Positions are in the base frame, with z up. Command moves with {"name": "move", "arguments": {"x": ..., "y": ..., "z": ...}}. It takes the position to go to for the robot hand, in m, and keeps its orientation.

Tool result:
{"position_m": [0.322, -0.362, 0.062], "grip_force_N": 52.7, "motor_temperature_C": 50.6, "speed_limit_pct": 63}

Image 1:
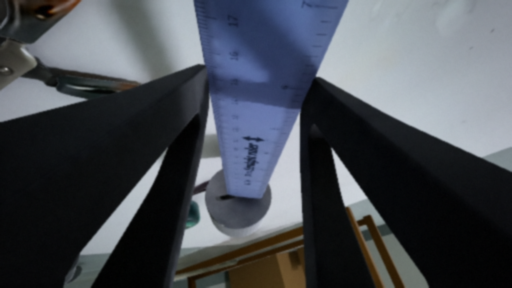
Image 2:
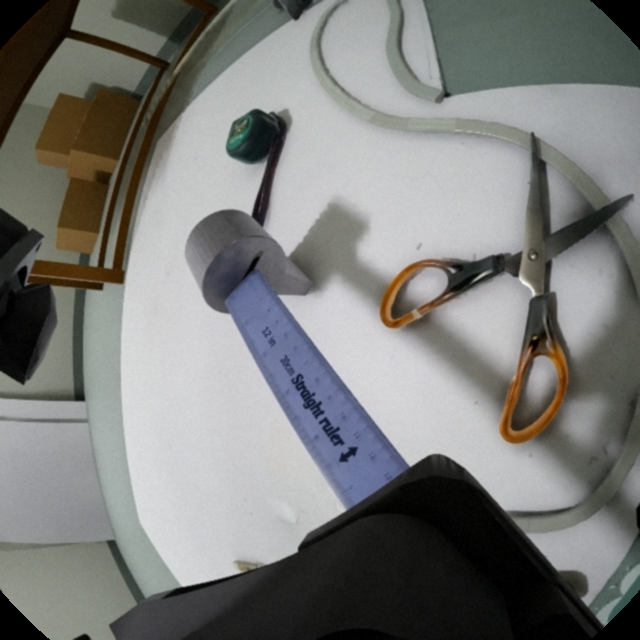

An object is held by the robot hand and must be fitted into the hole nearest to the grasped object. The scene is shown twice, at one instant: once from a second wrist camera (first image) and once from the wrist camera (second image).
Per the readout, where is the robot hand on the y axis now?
-0.362 m
